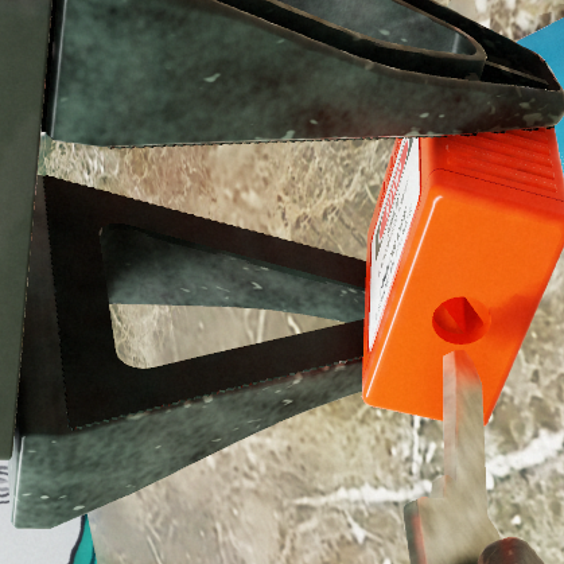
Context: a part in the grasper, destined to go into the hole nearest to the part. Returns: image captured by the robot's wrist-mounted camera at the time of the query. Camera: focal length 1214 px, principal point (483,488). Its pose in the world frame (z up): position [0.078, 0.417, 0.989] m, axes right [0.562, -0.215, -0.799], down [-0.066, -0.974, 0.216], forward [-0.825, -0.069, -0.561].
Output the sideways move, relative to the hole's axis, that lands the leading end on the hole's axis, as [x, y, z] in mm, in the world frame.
[1.9, 2.1, 0.6]

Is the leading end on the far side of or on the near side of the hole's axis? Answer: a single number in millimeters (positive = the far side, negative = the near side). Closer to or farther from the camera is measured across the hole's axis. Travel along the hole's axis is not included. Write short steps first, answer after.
Leading end at (462,358), hole at (461,320)
Gap along the axis ≈ 4.8 mm
Pushed straight in, it lands at (461,337)
Its miss has a component of 16.2 px to the far side
Scale that way ≈ 5.66 px/mm
Offset = 16.2 / 5.66 = 2.9 mm
So: +2.9

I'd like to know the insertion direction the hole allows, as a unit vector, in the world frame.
[-0.57, 0.64, -0.51]

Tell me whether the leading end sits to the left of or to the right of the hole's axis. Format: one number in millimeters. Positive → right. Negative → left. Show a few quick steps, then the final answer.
Leading end at (462,358), hole at (461,320)
Gap along the axis ≈ 4.8 mm
Pushed straight in, it lands at (461,337)
Its miss has a component of 1.5 px left
Scale that way ≈ 7.03 px/mm
Offset = 1.5 / 7.03 = 0.2 mm
So: -0.2
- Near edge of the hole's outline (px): (460,296)
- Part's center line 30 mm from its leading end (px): (466,509)
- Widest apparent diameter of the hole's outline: 59 px
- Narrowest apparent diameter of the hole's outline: 48 px
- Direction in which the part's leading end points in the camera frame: [-0.03, -0.70, 0.72]
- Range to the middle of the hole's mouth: 17.3 cm
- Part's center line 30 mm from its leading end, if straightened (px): (471,510)
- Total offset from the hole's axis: 2.9 mm
